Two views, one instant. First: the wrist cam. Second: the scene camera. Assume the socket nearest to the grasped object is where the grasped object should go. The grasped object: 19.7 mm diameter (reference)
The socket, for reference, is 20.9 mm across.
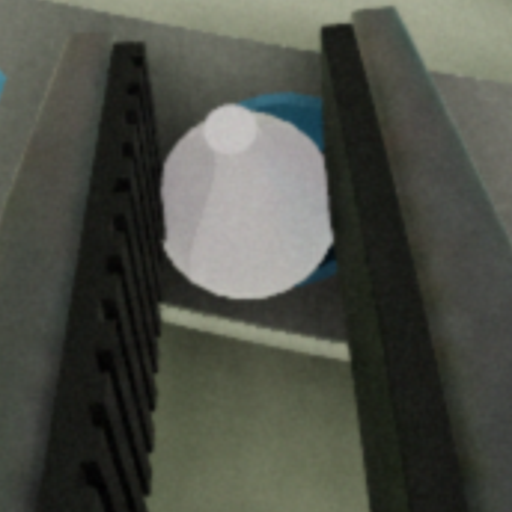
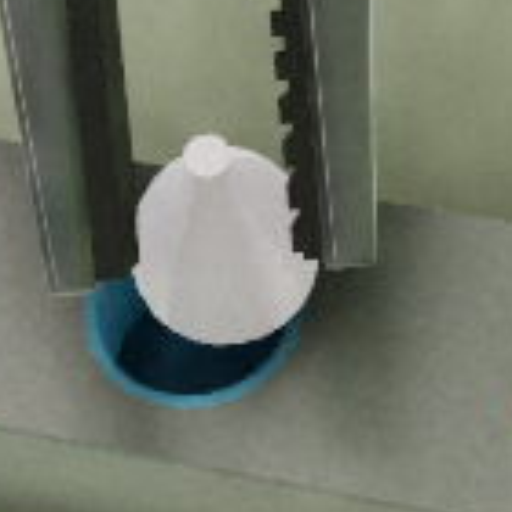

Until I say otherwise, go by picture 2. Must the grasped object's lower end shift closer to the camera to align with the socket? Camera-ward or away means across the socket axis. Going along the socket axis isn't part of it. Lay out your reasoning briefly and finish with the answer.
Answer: Picture 2: lower end at (226, 260), socket at (192, 307)
Picture 1: lower end at (248, 216), socket at (282, 187)
Let g be the gap along the axis, d the offset away from picture 2's camera, and s the offset to the right in picture 2
s ≈ 4.6 mm
In picture 2 it looks 4.0 mm out along the axis: 0.46 g + 0.89 d - 0.02 s = 4.0
In picture 1 it looks -3.2 mm out along the axis: 0.25 g - 0.94 d - 0.21 s = -3.2
Solving: g = 2.8 mm, d = 3.1 mm
Answer: Yes
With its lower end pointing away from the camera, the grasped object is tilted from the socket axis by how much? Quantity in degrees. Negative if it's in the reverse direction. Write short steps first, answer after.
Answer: If it were straight, the grasped object would be seen about 28° from end-on
It's seen about 24° from end-on
Its top leans 28 - 24 = 4° closer to the camera, so its lower end points farther from the camera
Answer: 4
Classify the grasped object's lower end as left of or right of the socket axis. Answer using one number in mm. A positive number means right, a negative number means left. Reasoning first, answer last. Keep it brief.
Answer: Lower end at (226, 260), socket at (192, 307)
Gap along the axis ≈ 2.8 mm
Pushed straight in, it lands at (228, 272)
Its miss has a component of 43.1 px right
Scale that way ≈ 9.35 px/mm
Offset = 43.1 / 9.35 = 4.6 mm
Answer: 4.6
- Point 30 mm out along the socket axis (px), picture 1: (282, 99)
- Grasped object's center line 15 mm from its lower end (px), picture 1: (239, 171)
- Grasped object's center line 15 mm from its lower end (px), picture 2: (215, 203)
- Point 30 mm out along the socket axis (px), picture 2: (159, 170)
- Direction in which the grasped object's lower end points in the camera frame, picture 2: [0.19, 0.33, 0.92]
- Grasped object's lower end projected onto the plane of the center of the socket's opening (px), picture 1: (249, 221)
